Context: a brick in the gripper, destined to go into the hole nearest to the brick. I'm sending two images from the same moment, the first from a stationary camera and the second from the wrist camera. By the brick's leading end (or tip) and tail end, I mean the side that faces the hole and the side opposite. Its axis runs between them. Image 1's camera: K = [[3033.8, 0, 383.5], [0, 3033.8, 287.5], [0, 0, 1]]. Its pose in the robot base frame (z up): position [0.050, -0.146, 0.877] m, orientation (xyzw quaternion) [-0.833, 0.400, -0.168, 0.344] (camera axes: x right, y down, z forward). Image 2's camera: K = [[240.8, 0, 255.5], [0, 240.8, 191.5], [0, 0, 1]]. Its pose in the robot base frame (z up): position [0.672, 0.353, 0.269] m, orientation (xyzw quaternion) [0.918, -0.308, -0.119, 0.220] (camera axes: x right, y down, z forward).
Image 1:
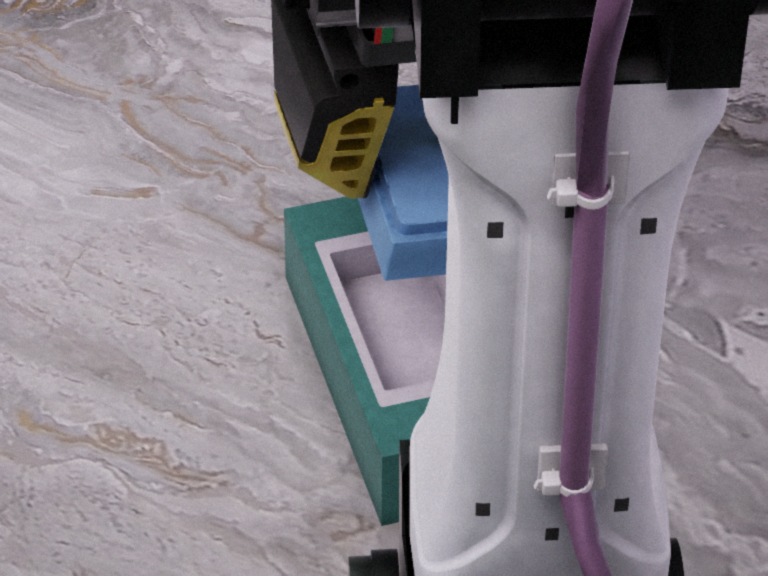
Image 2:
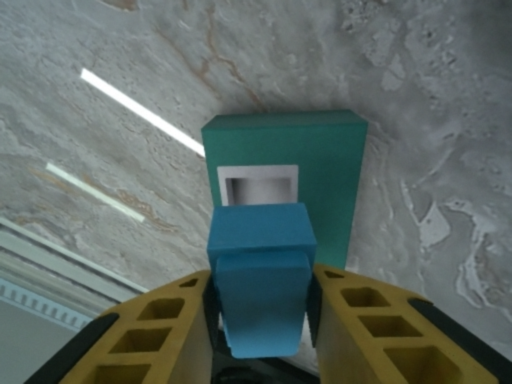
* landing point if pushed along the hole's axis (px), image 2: (265, 212)

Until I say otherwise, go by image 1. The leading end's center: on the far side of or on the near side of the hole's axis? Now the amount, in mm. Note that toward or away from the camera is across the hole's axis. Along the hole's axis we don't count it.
far side, 12 mm

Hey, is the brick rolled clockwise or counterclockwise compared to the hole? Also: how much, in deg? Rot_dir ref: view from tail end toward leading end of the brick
clockwise, 1.8 deg

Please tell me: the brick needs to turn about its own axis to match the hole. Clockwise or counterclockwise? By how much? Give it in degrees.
counterclockwise, 1.8 deg
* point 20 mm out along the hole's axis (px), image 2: (258, 252)
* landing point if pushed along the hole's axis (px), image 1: (405, 285)
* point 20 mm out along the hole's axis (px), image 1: (406, 267)
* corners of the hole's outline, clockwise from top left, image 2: (224, 178), (291, 176), (290, 270), (236, 269)

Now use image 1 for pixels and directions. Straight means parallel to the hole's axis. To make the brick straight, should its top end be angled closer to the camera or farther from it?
It should be angled farther from the camera.

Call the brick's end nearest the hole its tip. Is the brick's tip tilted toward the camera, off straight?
No.
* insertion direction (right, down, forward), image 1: [-0.01, 0.71, 0.71]
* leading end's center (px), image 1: (406, 201)
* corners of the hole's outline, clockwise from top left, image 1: (329, 253), (426, 233), (486, 369), (384, 391)

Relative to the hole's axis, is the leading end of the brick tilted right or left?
left

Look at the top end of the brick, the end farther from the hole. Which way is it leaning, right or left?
Right
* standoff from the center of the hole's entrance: 39 mm
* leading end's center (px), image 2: (260, 263)
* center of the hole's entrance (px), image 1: (406, 310)
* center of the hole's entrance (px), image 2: (260, 229)
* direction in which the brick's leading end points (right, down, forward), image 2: [-0.03, -0.58, 0.81]

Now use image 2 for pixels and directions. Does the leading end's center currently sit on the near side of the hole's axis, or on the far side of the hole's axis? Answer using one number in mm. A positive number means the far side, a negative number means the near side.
-12

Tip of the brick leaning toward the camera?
Yes
